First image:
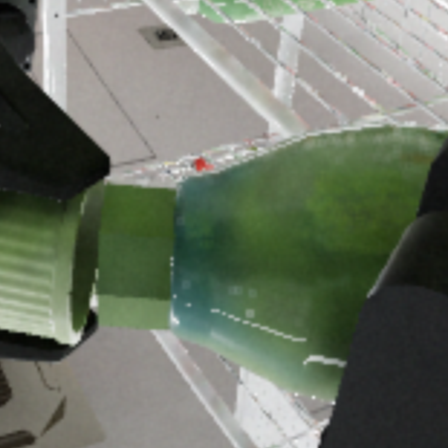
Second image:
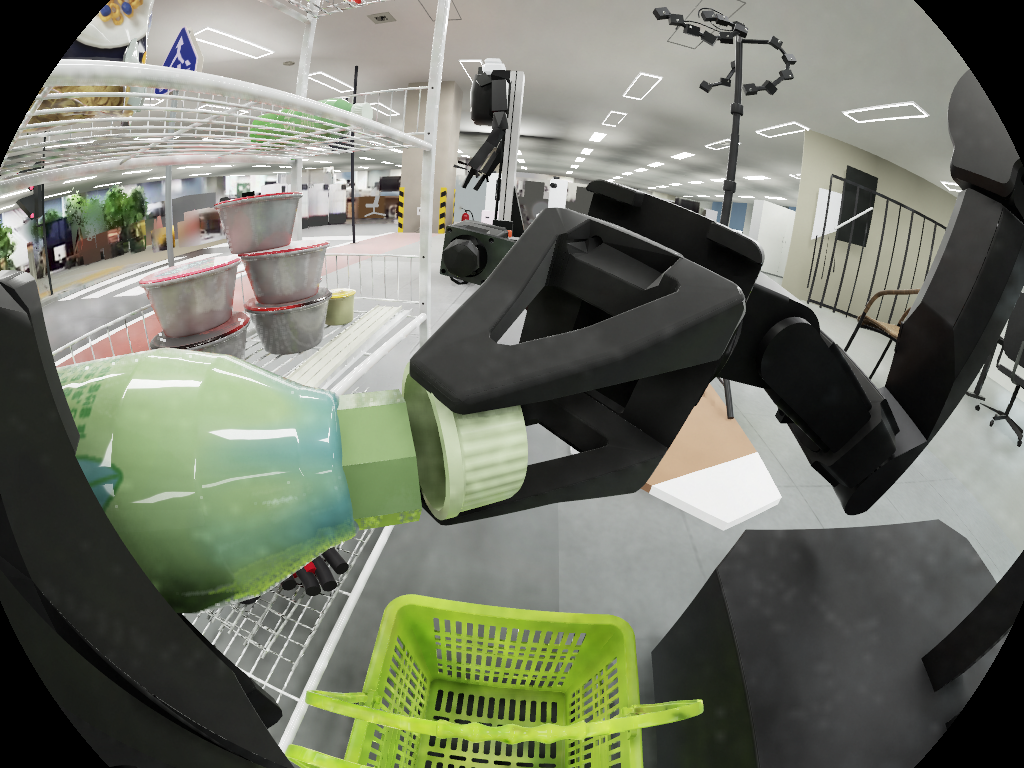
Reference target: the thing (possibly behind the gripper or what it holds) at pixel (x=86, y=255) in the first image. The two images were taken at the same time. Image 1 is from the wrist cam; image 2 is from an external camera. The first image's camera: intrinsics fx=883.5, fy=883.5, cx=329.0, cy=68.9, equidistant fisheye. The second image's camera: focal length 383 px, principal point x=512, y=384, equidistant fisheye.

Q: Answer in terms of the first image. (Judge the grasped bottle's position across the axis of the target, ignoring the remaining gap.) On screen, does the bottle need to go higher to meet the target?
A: No
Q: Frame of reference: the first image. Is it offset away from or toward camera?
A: Toward
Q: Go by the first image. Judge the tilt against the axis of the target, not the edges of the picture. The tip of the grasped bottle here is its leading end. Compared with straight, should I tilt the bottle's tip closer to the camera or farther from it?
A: Farther from the camera.
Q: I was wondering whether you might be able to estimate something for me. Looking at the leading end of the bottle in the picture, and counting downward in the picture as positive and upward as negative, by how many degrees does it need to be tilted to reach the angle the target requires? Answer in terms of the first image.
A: -4°
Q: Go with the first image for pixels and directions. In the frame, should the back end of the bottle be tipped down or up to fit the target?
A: down
